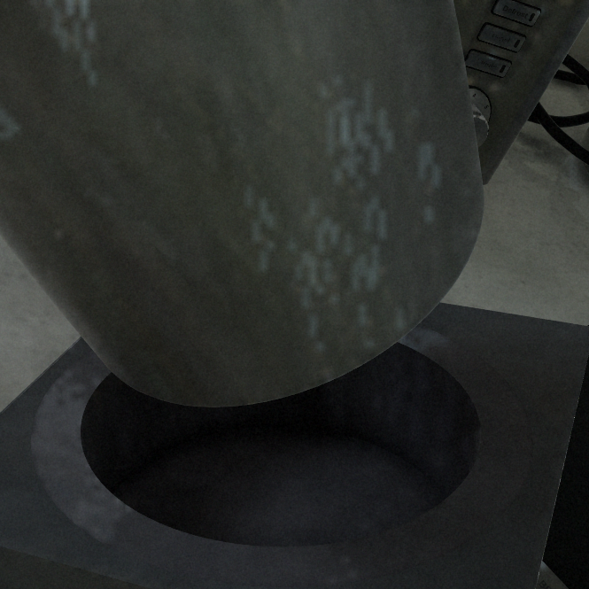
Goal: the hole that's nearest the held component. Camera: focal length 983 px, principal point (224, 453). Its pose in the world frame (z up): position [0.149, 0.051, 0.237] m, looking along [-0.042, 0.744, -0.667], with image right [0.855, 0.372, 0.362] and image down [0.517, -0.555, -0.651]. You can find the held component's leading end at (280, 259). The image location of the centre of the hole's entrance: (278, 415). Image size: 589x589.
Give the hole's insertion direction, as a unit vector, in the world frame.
[0.41, 0.00, -0.91]

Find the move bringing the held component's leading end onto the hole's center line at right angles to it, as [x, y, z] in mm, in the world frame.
[0.2, -0.7, 0.1]

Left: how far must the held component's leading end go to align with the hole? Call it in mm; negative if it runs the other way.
0

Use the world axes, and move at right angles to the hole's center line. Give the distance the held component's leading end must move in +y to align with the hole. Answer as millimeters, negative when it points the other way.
-1

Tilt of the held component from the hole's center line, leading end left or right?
right

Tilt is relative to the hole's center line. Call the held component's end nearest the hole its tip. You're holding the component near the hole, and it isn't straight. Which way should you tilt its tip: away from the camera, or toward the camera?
toward

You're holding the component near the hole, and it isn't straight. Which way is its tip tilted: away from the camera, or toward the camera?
away
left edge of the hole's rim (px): (83, 413)
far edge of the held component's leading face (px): (267, 151)
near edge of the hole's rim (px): (277, 546)
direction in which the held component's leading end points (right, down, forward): [0.38, 0.61, 0.70]
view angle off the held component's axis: 54°
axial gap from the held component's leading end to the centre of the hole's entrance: 36 mm
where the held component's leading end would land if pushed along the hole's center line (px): (278, 413)
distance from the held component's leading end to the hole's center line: 1 mm
